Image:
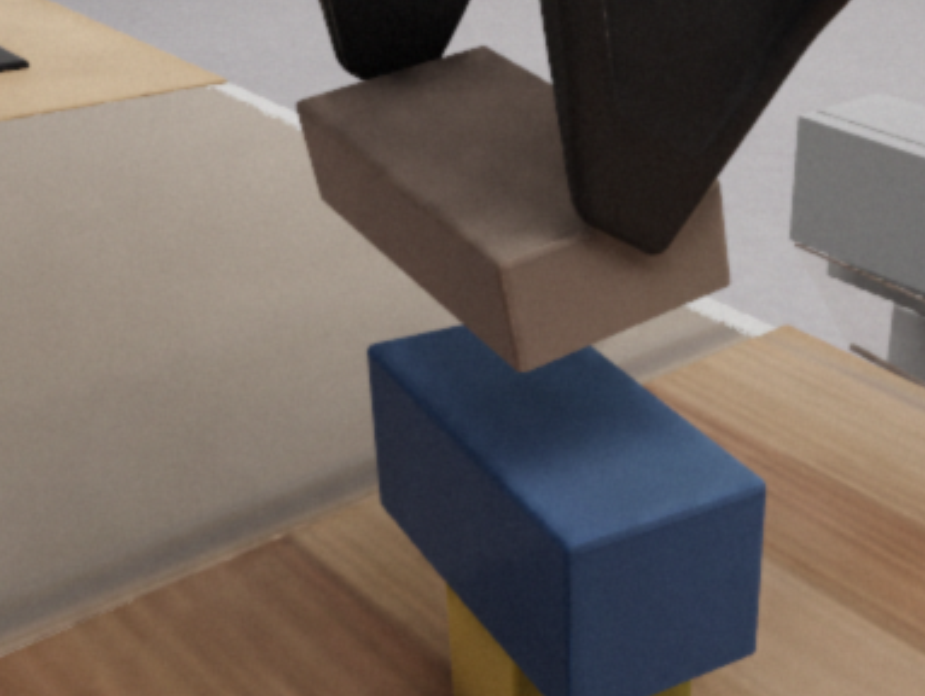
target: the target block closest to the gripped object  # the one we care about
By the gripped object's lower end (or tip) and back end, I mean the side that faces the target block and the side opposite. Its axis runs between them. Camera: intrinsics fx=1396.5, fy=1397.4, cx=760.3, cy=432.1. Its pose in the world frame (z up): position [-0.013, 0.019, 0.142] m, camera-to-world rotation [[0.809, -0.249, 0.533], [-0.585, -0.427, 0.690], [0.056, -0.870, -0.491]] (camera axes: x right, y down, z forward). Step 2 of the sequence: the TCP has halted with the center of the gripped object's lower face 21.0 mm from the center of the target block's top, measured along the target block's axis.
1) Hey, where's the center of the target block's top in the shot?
x=552, y=406
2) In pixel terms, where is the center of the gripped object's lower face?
x=510, y=237
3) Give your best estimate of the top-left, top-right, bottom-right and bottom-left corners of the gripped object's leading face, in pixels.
x=318, y=197, x=502, y=135, x=735, y=284, x=519, y=375
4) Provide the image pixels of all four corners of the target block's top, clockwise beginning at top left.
x=361, y=343, x=543, y=302, x=773, y=477, x=566, y=546
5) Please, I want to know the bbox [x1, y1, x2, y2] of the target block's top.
[361, 302, 773, 546]
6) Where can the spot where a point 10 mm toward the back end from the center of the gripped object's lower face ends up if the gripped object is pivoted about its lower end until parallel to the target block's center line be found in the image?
x=507, y=160
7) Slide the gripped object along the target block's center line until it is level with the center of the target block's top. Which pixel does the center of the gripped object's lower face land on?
x=515, y=385
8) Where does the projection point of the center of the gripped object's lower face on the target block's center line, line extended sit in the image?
x=550, y=255
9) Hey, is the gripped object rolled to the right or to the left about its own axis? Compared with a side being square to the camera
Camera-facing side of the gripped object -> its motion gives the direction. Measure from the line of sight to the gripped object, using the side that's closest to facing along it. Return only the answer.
Right
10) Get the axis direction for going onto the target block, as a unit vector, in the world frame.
[0.00, 0.00, -1.00]
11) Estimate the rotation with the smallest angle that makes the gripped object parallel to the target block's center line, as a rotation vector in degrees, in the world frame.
[-1, 10, 0]
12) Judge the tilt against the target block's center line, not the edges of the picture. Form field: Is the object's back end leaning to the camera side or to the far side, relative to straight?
The back end leans 5° to the camera side.
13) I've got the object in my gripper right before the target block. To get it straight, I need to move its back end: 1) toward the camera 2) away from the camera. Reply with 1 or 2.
2
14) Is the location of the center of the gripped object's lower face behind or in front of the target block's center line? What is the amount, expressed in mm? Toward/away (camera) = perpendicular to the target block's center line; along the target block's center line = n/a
Behind, 6.1 mm
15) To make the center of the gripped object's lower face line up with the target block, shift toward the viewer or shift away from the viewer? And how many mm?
Toward, 6.1 mm
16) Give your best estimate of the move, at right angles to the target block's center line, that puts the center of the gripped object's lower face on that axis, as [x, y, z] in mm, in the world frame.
[1.5, -7.7, 0.0]
